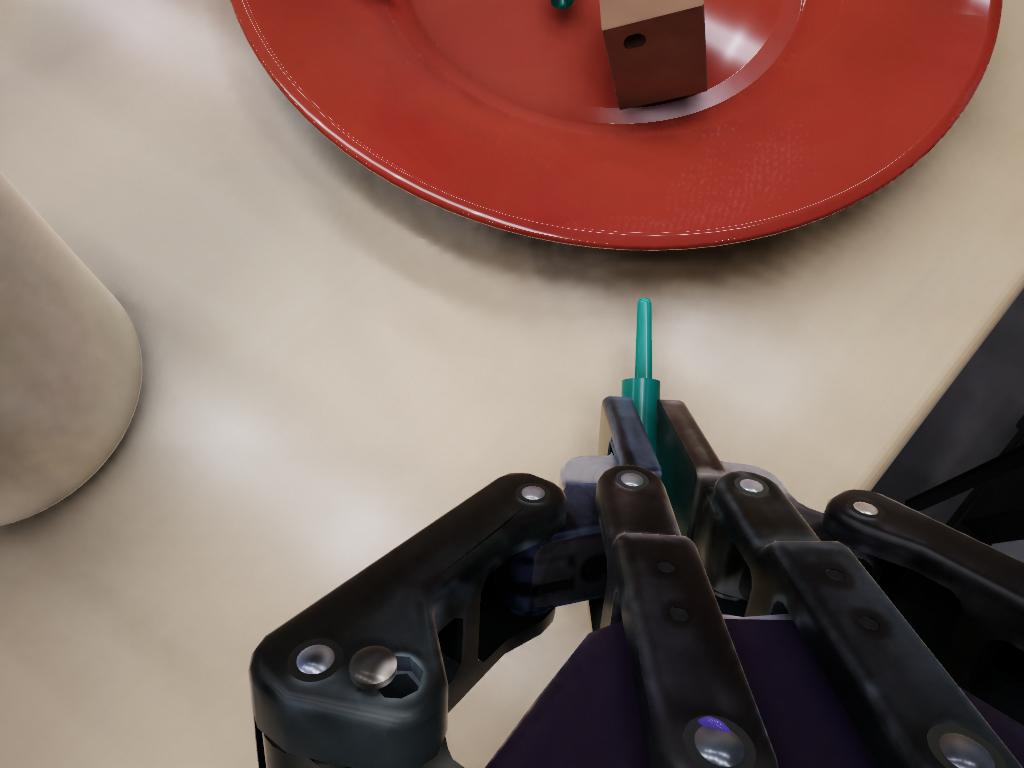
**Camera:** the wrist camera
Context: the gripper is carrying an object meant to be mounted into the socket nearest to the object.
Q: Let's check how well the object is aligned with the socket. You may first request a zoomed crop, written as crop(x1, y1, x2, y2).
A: crop(380, 0, 940, 560)
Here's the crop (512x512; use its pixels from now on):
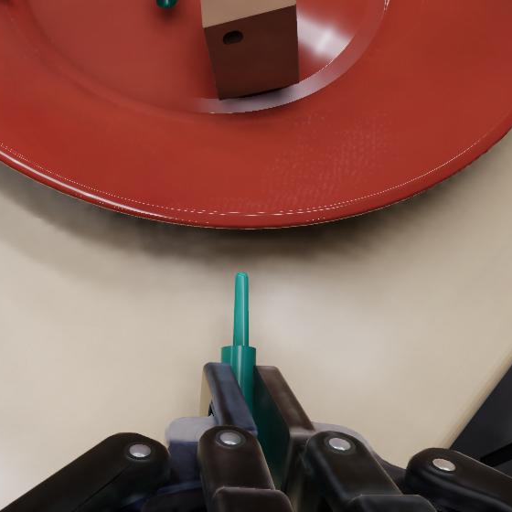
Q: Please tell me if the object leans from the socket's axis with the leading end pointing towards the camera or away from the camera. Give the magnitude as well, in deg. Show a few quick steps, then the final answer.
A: Leading end at (241, 272)
30 mm back along its center line: (240, 377)
If it were straight, that would be at (250, 374)
The difference has a component of 3.6 px away from the camera
At about 1.0 px/mm, that's 3.6 / 1.0 = 3.6 mm
Its back end leans asin(3.6 / 30) = 7° that way, so its leading end points towards the camera
Final answer: towards, 7°
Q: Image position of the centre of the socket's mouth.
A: (232, 37)
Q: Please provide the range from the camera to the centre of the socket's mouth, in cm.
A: 22.9 cm
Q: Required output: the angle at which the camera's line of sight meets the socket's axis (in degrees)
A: 46°
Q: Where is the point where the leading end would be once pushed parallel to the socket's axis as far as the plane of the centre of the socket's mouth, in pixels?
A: (221, 39)
